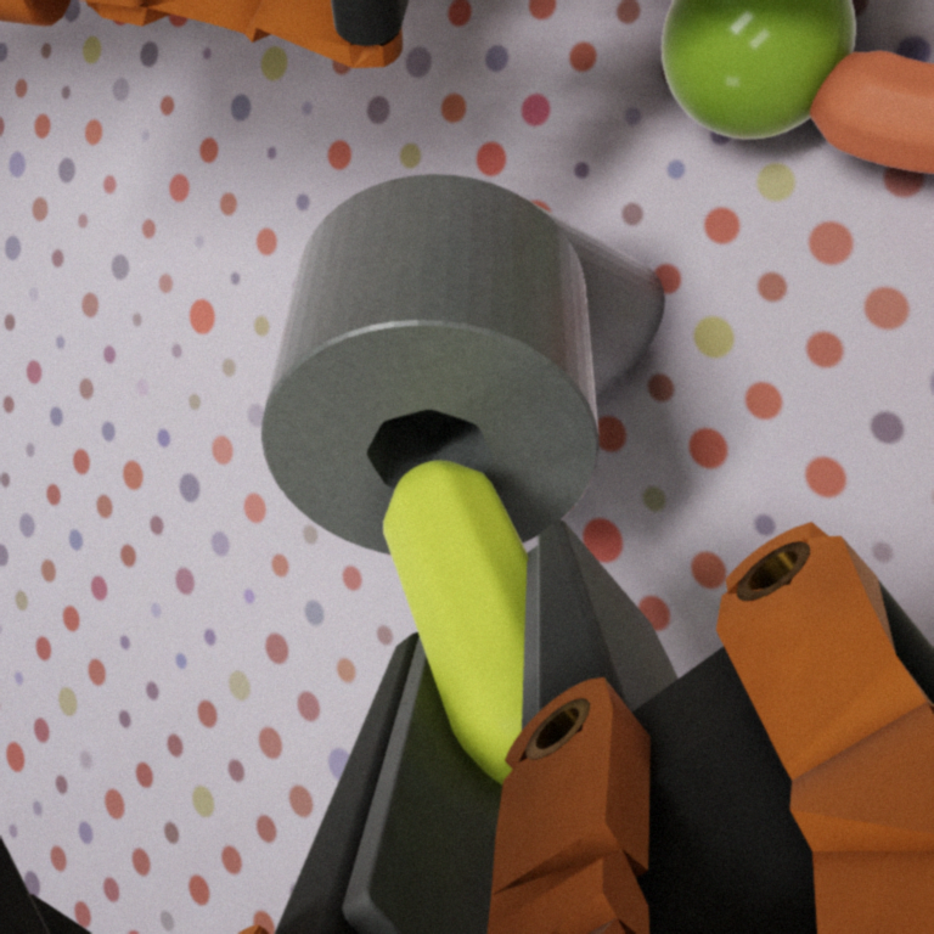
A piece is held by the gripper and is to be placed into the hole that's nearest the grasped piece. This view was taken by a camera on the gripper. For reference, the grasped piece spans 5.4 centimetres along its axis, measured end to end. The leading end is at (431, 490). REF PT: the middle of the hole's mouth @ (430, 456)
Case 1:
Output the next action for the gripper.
Tilt the piece's back end 17° left and 10° farther from the camera, pivoting on its leading end. Move the piece 0.6 mm left and 4.8 mm closer to the camera. Then push it straight in.
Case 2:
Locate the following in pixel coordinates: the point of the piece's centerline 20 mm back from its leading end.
(467, 574)
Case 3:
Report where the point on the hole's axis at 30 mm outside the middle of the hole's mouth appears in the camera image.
(419, 611)
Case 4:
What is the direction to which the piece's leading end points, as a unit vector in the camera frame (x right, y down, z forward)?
[-0.28, -0.59, 0.76]
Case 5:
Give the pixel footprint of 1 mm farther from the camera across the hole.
4.4
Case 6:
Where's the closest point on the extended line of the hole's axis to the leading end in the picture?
(429, 469)
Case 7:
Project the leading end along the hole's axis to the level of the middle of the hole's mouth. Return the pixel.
(432, 477)
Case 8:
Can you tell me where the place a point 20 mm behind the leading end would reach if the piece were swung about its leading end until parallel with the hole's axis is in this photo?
(425, 592)
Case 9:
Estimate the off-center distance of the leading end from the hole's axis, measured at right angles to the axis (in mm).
4.9
